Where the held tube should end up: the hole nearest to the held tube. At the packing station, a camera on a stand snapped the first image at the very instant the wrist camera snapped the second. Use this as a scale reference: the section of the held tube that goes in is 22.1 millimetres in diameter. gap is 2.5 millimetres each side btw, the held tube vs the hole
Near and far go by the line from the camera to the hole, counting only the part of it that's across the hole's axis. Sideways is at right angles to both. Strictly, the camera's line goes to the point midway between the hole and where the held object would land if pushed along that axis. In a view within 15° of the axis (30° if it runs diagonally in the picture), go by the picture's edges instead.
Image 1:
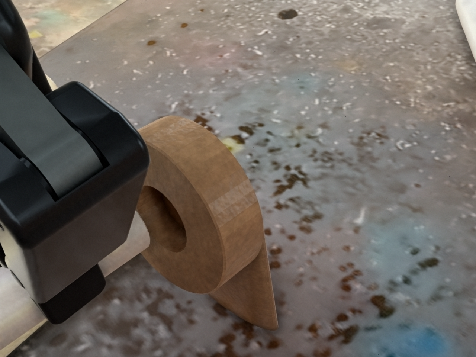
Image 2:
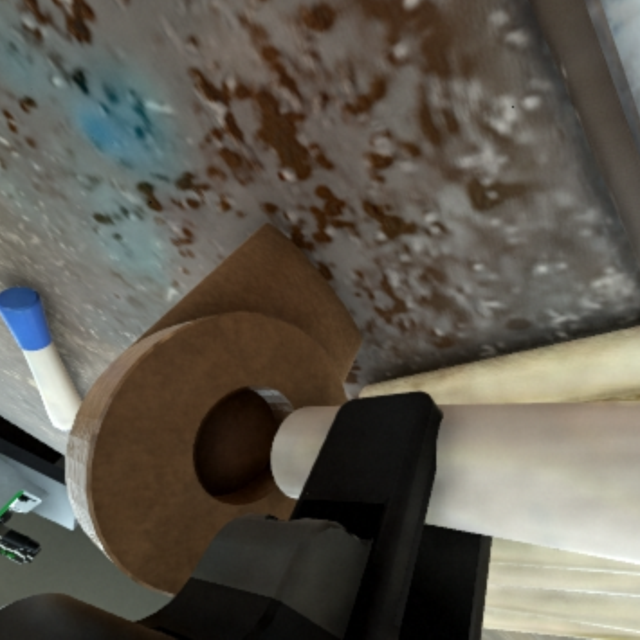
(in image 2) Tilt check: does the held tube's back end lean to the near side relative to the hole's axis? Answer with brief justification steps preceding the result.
If it were straight, the held tube would be seen about 37° from end-on
It's seen about 42° from end-on
Its back end leans 42 - 37 = 5° to the far side, so its leading end points to the near side
=> no

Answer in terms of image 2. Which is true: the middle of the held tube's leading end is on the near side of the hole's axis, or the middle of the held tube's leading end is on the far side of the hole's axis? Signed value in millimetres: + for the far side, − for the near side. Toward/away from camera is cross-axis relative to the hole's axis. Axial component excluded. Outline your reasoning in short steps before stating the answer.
Image 2: leading end at (306, 451), hole at (252, 443)
Image 1: leading end at (131, 221), hole at (160, 219)
Let g be the gap along the axis, d the offset away from image 2's camera, and s the offset downward in image 2
s ≈ -0.3 mm
In image 2 it looks 13.3 mm out along the axis: 0.5 g + 0.87 d = 13.3
In image 1 it looks 9.1 mm out along the axis: 0.89 g + 0.41 d - 0.18 s = 9.1
Solving: g = 4.2 mm, d = 12.8 mm
=> 12.8

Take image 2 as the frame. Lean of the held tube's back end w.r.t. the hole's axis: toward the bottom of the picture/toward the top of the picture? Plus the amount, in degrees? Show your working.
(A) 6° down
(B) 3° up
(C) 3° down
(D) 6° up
Leading end at (306, 451)
50 mm back along its center line: (493, 466)
If it were straight, that would be at (483, 482)
The difference has a component of 17.7 px toward the top of the picture
At about 6.07 px/mm, that's 17.7 / 6.07 = 2.9 mm
Its back end leans asin(2.9 / 50) = 3° that way, so its leading end points toward the bottom of the picture
=> B
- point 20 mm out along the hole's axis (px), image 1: (115, 248)
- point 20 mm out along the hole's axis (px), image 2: (302, 452)
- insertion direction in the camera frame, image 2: [-0.75, 0.12, 0.65]
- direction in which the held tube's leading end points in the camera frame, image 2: [-0.80, 0.14, 0.58]
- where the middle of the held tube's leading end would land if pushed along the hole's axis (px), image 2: (296, 449)
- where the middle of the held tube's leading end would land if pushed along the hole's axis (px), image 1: (140, 216)
